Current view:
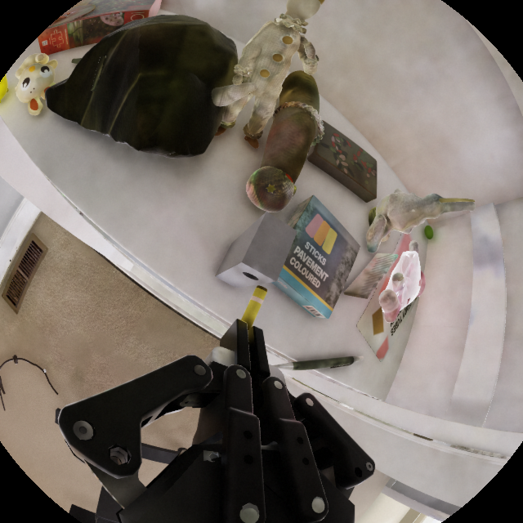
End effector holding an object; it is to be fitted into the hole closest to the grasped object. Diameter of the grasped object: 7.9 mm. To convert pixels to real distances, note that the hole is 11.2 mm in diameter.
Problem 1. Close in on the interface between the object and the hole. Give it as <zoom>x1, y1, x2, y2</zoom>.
<zoom>220, 260, 320, 360</zoom>
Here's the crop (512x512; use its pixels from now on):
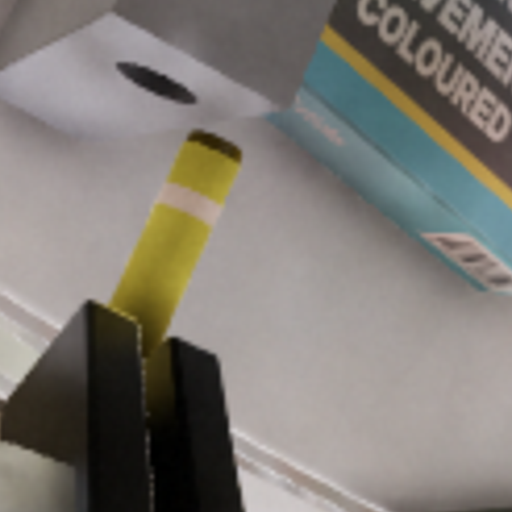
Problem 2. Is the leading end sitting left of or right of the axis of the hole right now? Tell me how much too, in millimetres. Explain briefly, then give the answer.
Leading end at [217, 141], hole at [156, 83]
Gap along the axis ≈ 2.9 mm
Pushed straight in, it lands at [226, 120]
Its miss has a component of 79.1 px right
Scale that way ≈ 7.94 px/mm
Offset = 79.1 / 7.94 = 10.0 mm
So: Right, 10.0 mm
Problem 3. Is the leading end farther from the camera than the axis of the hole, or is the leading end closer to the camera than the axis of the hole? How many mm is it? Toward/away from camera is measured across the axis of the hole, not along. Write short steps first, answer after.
Leading end at [217, 141], hole at [156, 83]
Gap along the axis ≈ 2.9 mm
Pushed straight in, it lands at [226, 120]
Its miss has a component of 5.2 px farther from the camera
Scale that way ≈ 1.86 px/mm
Offset = 5.2 / 1.86 = 2.8 mm
So: Farther, 2.8 mm
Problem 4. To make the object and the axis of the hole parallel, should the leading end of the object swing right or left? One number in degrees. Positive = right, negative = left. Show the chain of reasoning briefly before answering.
Leading end at [217, 141]
20 mm back along its center line: [152, 285]
If it were straight, that would be at [153, 285]
The difference has a component of 1.2 px left
At about 8.13 px/mm, that's 1.2 / 8.13 = 0.1 mm
Its rear end leans asin(0.1 / 20) = 0° that way
So: 0
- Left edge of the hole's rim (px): [115, 65]
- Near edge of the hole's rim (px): [159, 72]
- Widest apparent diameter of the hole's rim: 89 px
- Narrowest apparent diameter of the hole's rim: 21 px
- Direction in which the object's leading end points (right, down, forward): [0.40, -0.86, 0.31]
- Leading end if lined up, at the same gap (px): [147, 104]
